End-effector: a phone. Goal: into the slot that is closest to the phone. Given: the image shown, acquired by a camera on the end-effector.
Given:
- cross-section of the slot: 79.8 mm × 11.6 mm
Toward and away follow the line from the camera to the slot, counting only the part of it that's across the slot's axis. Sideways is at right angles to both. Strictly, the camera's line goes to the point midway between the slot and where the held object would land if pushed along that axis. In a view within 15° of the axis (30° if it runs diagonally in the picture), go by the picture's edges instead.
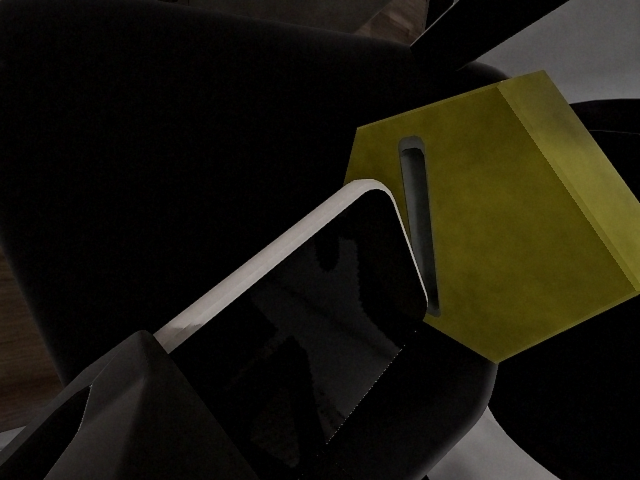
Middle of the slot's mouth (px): [421, 239]
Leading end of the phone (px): [405, 248]
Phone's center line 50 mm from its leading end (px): [323, 333]
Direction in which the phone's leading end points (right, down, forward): [0.72, -0.61, 0.33]
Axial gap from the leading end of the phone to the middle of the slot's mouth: 10.7 mm
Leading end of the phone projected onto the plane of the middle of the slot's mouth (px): [421, 238]
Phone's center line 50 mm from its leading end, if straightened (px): [307, 306]
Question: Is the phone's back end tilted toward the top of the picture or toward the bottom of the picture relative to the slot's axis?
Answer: Down
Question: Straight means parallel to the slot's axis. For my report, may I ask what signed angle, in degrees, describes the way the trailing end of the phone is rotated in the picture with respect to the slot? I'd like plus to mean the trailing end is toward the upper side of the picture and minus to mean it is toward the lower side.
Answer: -13°
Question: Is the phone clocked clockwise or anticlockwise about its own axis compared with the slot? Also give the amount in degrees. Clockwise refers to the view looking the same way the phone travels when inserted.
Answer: Clockwise, 1 degree
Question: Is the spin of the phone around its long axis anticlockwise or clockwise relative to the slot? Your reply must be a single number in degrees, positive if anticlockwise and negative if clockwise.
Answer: -1
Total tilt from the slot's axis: 14 degrees
